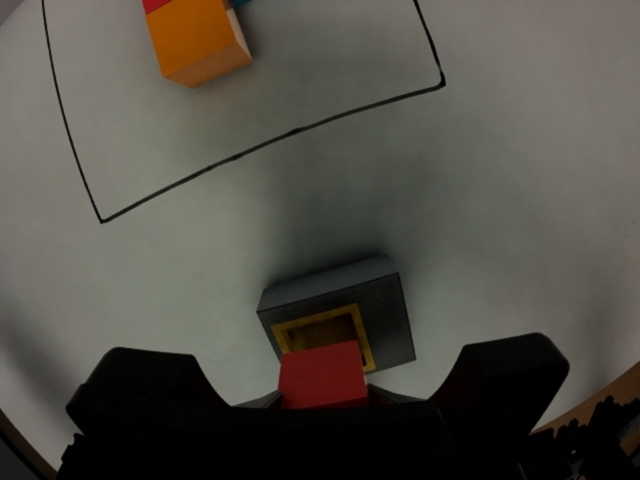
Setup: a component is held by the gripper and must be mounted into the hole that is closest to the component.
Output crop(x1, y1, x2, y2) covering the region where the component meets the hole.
crop(260, 270, 420, 430)
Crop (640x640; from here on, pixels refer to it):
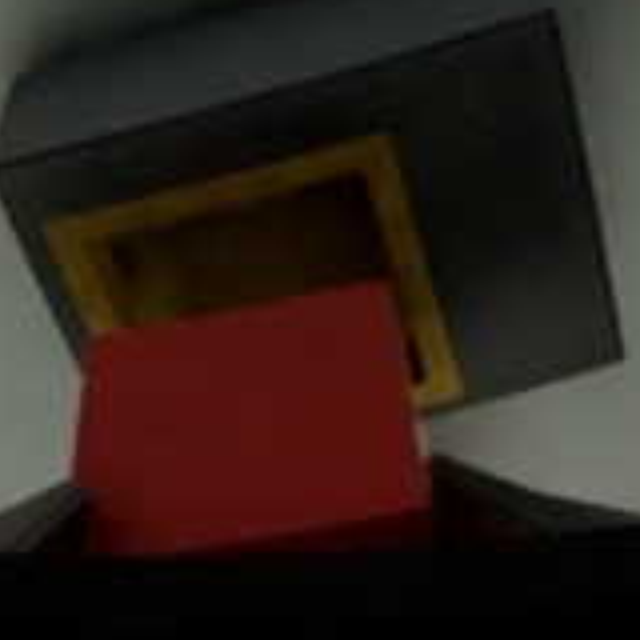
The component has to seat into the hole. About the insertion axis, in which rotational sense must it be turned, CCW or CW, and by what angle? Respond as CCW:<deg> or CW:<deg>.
CCW:3
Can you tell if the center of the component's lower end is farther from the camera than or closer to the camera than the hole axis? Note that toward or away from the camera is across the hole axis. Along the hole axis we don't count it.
farther
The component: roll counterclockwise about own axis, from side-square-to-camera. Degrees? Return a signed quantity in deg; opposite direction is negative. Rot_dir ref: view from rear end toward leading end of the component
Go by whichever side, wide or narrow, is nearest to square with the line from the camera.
+11
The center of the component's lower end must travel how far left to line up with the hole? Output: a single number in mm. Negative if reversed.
+0.4
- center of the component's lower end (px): (269, 414)
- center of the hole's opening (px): (262, 318)
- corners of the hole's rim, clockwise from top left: (81, 241), (362, 168), (428, 382), (174, 443)
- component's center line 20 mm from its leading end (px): (275, 521)
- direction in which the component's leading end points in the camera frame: [-0.02, -0.33, 0.94]
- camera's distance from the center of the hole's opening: 19.0 cm
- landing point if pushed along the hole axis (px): (265, 327)
